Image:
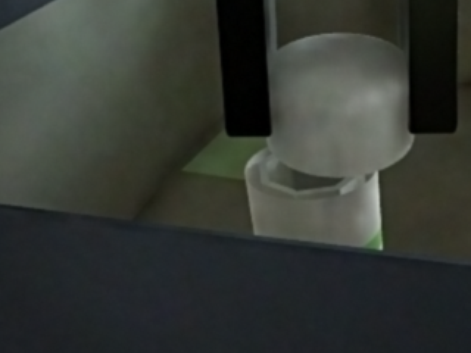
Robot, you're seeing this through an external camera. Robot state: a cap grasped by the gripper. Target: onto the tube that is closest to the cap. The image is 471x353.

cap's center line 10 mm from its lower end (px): (336, 84)
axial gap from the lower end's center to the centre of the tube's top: 7.6 mm
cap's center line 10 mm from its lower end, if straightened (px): (335, 80)
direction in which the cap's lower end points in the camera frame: [0.10, 0.84, 0.54]
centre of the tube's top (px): (310, 165)
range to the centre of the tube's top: 12.5 cm

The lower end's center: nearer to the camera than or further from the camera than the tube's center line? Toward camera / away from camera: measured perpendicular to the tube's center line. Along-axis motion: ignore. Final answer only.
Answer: nearer

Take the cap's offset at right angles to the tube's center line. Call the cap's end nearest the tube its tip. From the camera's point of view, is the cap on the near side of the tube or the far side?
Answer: The near side.
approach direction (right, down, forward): [0.11, 0.90, 0.42]

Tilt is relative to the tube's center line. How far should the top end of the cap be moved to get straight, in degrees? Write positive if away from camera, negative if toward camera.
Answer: +7.9°

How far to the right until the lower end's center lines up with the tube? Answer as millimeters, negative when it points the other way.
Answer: -5.5
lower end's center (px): (339, 134)
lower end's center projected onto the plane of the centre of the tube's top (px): (342, 173)
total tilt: 7.9°
